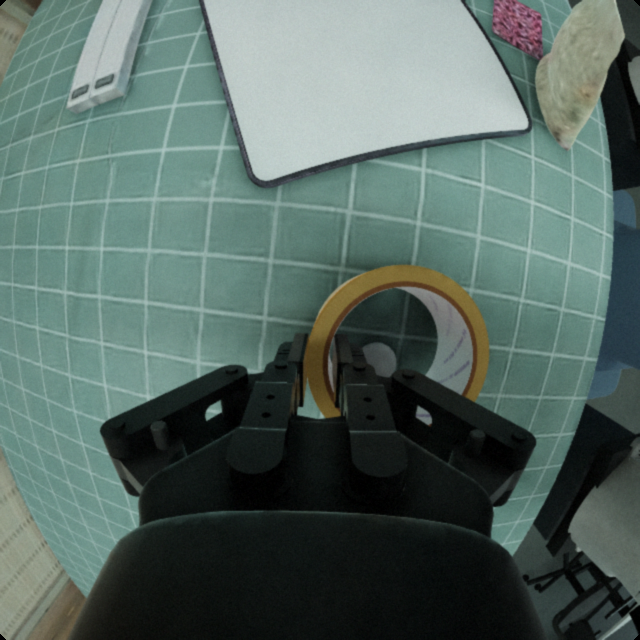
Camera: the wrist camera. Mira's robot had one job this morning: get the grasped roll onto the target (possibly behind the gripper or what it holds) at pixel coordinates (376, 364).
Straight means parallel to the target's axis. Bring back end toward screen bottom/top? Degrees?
Toward screen bottom, 4°

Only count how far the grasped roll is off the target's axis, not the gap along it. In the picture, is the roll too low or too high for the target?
It's too high in the picture.

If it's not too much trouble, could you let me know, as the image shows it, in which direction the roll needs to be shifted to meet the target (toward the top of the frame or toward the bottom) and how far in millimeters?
Toward the bottom of the frame, 15.3 mm

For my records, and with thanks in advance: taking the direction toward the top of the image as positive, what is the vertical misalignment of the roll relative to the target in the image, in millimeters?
+15.3 mm

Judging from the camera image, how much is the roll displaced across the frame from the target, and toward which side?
4.2 mm toward the right
